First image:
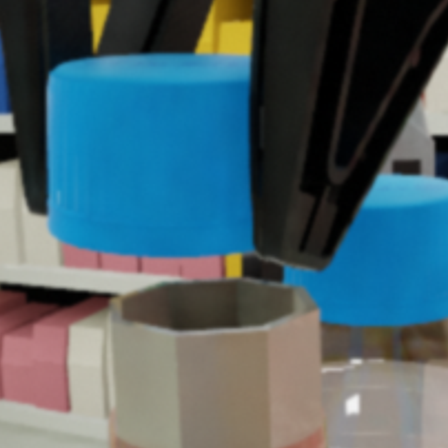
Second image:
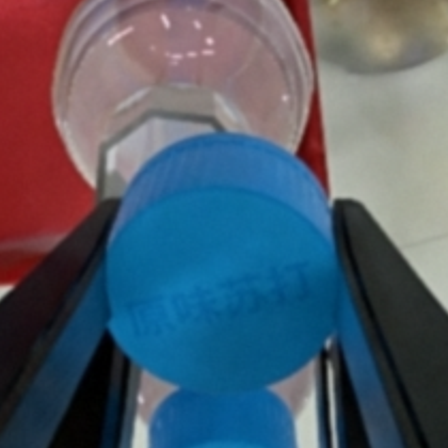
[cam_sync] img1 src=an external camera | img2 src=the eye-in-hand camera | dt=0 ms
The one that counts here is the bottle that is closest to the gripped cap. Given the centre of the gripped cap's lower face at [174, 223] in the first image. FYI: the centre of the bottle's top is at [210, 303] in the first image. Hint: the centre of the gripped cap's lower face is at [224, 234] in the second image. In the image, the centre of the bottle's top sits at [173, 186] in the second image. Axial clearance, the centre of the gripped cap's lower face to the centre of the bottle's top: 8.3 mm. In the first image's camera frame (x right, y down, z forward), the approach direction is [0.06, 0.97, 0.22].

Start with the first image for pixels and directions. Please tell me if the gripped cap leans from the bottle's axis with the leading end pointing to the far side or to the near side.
far side
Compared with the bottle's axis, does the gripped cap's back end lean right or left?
right
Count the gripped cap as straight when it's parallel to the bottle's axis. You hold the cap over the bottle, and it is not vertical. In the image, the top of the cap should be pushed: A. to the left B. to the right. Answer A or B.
A
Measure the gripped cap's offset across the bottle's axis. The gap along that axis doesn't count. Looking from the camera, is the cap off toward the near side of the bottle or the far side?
Far side
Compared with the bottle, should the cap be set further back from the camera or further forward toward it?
Further forward
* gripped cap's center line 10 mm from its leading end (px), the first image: [174, 143]
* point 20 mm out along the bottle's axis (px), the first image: [203, 134]
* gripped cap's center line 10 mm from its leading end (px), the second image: [222, 266]
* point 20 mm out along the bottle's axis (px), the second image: [168, 244]
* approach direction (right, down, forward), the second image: [-0.03, -0.19, 0.98]
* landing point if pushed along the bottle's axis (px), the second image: [222, 211]
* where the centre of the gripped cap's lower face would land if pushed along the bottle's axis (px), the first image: [177, 288]
